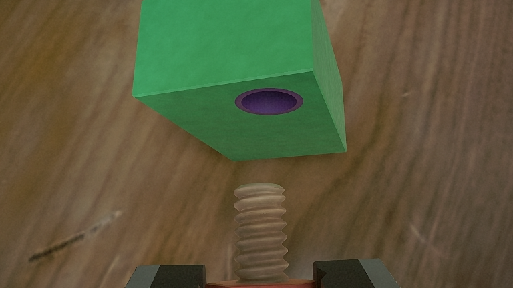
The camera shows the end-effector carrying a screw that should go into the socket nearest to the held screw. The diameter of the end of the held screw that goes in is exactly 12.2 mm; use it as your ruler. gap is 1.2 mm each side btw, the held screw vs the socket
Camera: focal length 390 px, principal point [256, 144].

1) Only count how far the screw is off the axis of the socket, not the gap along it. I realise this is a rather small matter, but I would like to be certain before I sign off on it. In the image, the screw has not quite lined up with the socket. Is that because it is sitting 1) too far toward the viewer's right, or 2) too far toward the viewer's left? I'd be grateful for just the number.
2
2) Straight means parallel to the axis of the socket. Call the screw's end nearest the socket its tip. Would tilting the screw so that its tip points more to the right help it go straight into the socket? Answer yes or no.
yes
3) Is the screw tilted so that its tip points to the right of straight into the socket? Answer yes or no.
no
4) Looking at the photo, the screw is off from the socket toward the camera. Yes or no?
Yes
